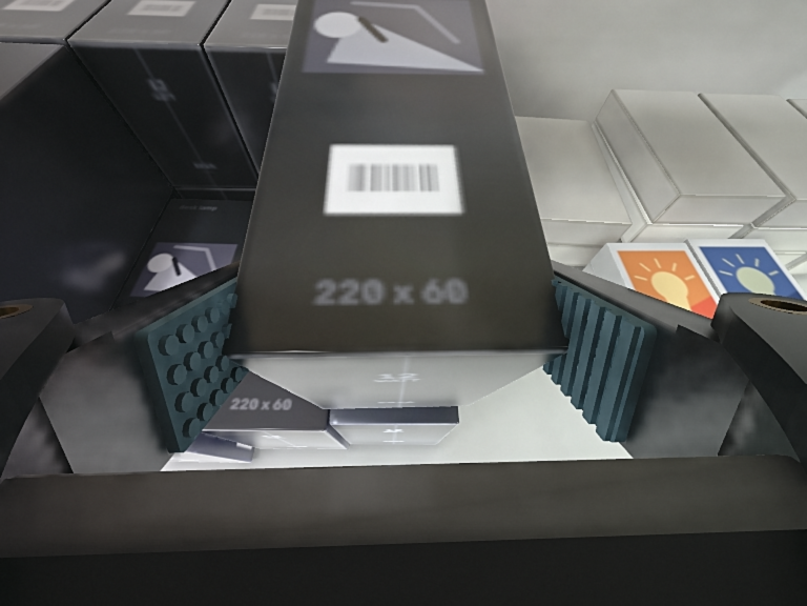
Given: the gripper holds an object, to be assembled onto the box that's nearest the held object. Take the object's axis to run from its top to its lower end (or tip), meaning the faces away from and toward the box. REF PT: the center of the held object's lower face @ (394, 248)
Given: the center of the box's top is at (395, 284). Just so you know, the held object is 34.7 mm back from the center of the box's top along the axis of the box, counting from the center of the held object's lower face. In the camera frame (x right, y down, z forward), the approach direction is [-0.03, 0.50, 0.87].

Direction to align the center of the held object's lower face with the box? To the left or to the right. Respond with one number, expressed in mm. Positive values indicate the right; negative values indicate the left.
1.3
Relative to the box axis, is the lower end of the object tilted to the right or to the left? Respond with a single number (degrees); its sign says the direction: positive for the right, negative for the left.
0
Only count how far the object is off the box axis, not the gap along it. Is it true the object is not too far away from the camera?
No
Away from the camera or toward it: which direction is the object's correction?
Toward the camera.
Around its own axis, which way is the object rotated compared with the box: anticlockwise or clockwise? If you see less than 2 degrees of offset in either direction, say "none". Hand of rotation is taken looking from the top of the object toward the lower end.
none
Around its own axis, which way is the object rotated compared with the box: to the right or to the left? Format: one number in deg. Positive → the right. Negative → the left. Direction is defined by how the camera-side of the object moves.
1
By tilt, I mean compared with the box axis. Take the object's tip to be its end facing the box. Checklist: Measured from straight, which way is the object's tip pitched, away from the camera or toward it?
The tip is pitched 6° away from the camera.
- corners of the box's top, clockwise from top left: (352, 191), (439, 193), (460, 424), (327, 424)
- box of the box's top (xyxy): [327, 191, 460, 424]
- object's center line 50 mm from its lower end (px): (394, 188)
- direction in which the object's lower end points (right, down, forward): [-0.03, 0.41, 0.91]
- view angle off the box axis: 33 degrees
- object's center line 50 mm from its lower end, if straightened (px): (394, 180)
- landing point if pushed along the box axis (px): (393, 280)
